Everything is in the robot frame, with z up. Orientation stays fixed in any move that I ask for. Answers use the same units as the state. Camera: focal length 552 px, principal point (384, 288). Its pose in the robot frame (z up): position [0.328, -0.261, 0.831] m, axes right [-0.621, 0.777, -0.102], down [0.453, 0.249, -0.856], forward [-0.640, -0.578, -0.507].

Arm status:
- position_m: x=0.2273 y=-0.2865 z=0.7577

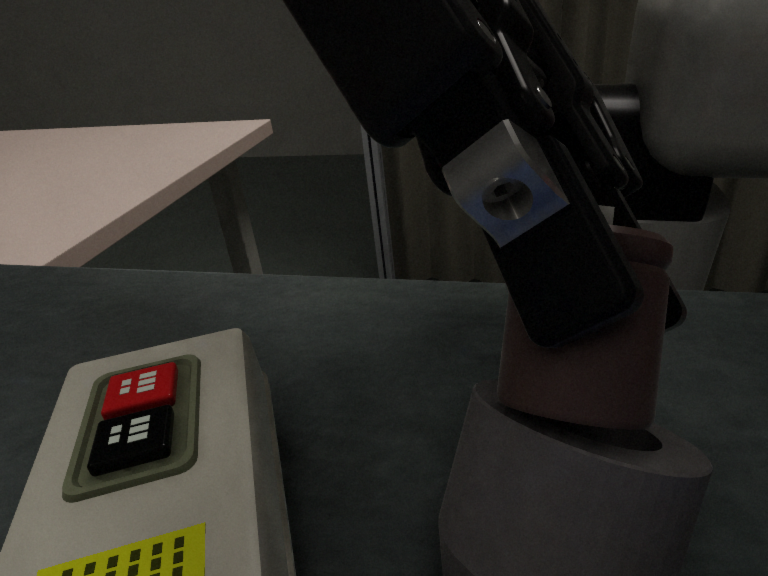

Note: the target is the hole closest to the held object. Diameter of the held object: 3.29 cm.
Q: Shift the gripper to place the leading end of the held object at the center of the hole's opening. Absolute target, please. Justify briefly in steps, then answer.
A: Now at x=0.2273 y=-0.2865 z=0.7577
Move by x=-0.0098 y=0.0000 z=-0.0102
x: 0.2273 - 0.0098 = 0.2175
y: -0.2865 + 0.0000 = -0.2865
z: 0.7577 - 0.0102 = 0.7475
So: x=0.2175 y=-0.2865 z=0.7475

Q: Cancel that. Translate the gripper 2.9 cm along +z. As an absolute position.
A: x=0.2273 y=-0.2865 z=0.7867
